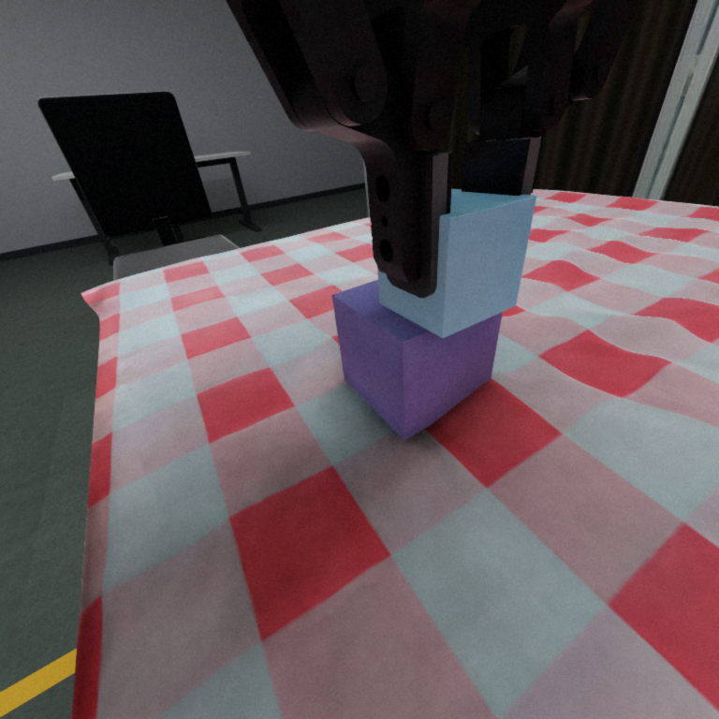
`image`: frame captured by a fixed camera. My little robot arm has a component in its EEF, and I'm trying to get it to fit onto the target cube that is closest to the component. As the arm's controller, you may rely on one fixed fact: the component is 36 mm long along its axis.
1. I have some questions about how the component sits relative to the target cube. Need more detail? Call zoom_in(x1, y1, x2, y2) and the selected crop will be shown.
zoom_in(260, 170, 670, 580)
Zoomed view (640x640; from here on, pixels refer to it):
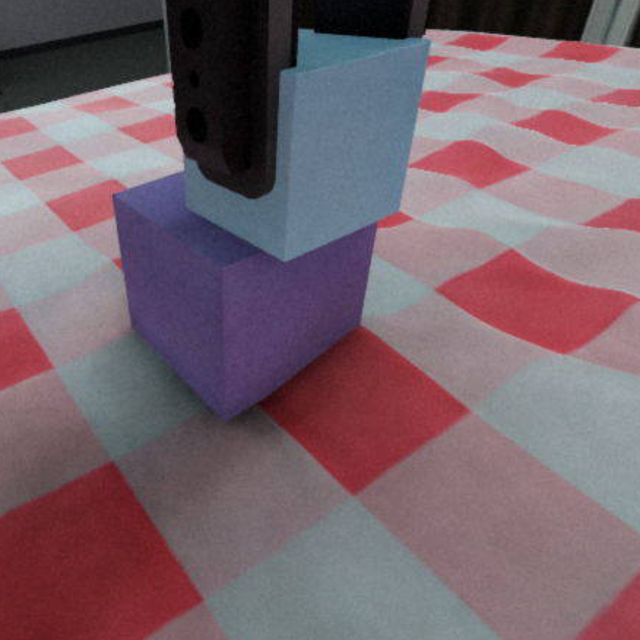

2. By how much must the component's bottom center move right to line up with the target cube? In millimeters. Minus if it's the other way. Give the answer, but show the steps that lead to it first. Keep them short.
Bottom at [287, 210], target cube at [238, 195]
Gap along the axis ≈ 1.8 mm
Pushed straight on, it lands at [287, 217]
Its miss has a component of 49.1 px right
Scale that way ≈ 4.04 px/mm
Offset = 49.1 / 4.04 = 12.2 mm
=> -12.2

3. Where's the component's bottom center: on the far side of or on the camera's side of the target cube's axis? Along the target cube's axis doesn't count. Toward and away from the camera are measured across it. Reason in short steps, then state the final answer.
Bottom at [287, 210], target cube at [238, 195]
Gap along the axis ≈ 1.8 mm
Pushed straight on, it lands at [287, 217]
Its miss has a component of 22.2 px towards the camera
Scale that way ≈ 1.74 px/mm
Offset = 22.2 / 1.74 = 12.8 mm
=> camera's side

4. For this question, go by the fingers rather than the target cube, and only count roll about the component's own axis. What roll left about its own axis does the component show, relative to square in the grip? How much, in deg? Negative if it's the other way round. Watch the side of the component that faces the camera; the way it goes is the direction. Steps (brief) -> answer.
Across its bottom, its midline runs from [229, 232] to [339, 189]
Square in the fingers, that would run from [231, 233] to [338, 189]
So it's rolled about 1° left
=> 1

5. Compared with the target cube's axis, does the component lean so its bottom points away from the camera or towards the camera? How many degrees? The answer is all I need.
towards, 1 deg

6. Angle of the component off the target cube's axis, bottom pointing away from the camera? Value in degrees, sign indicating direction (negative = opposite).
-1

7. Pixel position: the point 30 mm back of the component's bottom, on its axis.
[295, 77]

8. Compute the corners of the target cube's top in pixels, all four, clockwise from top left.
[109, 194], [249, 147], [384, 196], [221, 267]

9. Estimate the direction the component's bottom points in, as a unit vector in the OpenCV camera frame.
[0.09, 0.83, 0.56]

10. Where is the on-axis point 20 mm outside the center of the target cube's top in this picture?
[238, 118]
